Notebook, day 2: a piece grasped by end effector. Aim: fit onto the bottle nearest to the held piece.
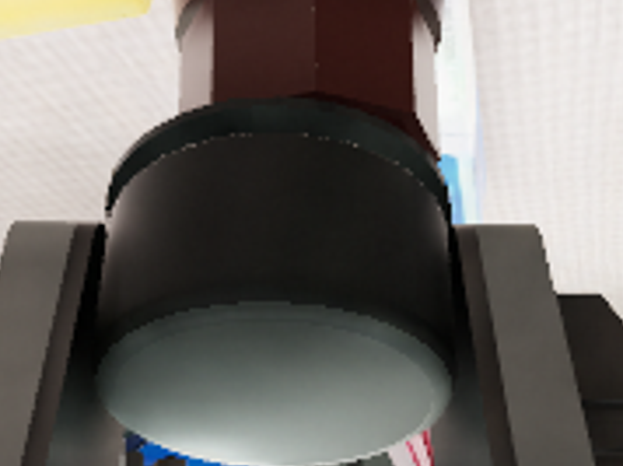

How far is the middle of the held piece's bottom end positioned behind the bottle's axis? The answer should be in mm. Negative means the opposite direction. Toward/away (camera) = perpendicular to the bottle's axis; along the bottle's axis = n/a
-1.9
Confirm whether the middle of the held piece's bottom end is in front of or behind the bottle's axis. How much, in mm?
1.9 mm in front
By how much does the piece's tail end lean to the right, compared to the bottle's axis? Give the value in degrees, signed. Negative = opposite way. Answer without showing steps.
-1
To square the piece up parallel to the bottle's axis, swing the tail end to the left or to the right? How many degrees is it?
1° right
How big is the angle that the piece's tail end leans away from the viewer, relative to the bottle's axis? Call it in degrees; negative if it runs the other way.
-13
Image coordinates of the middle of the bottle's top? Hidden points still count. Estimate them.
(309, 159)
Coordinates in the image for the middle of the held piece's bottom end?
(279, 217)
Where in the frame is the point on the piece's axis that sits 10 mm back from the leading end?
(276, 315)
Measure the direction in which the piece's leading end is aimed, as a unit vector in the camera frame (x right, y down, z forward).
[0.01, -0.86, 0.51]
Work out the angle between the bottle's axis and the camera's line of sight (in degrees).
63
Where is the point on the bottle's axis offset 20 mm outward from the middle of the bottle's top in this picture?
(312, 372)
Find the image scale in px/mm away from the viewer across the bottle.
5.1
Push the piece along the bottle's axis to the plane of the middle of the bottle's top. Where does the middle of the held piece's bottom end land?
(279, 149)
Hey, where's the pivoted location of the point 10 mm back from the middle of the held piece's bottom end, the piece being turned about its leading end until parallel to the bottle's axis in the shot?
(279, 327)
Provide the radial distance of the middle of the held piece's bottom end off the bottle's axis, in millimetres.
3.3
